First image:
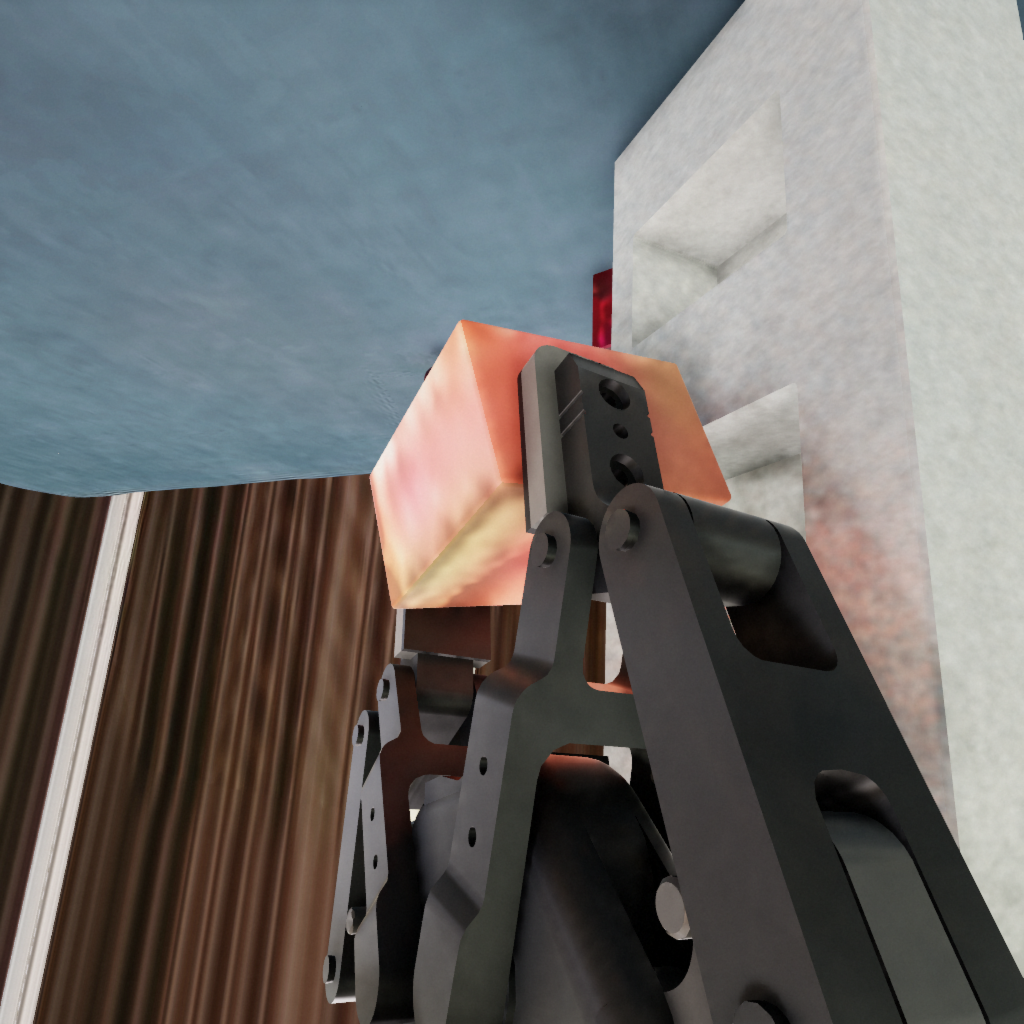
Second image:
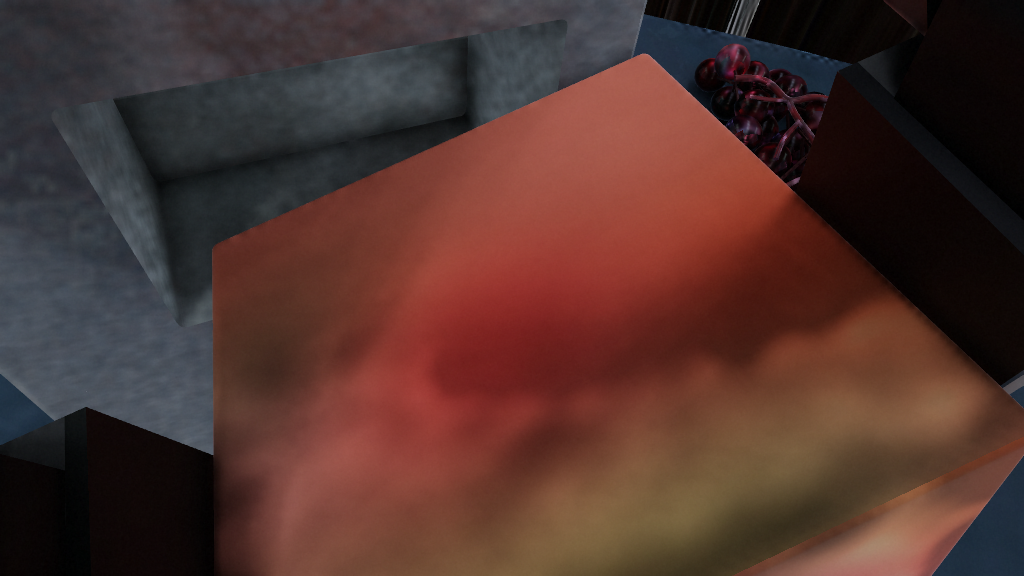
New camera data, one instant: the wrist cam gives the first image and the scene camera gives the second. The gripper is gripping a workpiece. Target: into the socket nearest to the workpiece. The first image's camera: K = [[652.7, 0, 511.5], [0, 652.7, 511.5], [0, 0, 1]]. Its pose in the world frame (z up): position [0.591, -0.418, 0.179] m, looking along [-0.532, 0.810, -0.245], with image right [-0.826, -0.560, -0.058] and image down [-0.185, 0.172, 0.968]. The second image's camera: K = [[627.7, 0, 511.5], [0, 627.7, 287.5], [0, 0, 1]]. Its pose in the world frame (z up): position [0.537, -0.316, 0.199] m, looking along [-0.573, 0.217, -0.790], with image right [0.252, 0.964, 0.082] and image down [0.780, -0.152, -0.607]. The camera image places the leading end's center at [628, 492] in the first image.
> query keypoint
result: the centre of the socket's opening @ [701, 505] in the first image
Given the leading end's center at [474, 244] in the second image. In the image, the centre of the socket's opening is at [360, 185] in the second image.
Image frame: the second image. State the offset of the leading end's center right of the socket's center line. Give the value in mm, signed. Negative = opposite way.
10.8

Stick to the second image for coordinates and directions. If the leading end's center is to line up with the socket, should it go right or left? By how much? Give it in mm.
left, 10.8 mm

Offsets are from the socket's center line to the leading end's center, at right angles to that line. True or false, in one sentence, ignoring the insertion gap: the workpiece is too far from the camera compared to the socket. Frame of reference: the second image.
True, it is too far from the camera.

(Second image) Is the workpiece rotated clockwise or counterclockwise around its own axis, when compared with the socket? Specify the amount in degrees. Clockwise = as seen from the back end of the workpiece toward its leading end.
counterclockwise, 17°

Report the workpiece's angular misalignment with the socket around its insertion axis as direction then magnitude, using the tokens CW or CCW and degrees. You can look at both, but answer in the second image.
CCW 17

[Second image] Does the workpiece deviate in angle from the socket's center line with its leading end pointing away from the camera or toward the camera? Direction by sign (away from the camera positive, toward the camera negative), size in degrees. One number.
11

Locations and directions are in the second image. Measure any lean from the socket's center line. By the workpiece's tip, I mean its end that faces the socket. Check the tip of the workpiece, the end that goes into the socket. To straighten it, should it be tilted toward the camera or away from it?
Toward the camera

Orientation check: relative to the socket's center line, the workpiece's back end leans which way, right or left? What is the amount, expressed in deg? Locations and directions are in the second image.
left, 4°

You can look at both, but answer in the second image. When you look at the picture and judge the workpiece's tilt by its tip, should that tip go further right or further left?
The tip should go further left.
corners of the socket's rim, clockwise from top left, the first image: [630, 461], [796, 380], [808, 571], [629, 599]
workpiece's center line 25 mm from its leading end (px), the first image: [546, 488]
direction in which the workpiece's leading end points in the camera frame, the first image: [0.85, 0.02, 0.52]
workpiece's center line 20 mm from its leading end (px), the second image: [520, 346]
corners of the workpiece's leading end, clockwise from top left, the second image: [207, 239], [644, 45], [669, 247], [347, 393]
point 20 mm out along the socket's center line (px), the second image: [406, 289]
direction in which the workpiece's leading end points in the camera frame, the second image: [-0.31, -0.66, 0.68]
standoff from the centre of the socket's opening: 12.8 mm
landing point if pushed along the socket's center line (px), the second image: [442, 185]
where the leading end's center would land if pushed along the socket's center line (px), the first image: [669, 500]

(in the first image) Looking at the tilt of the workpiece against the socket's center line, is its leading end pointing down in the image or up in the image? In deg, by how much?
up, 6°
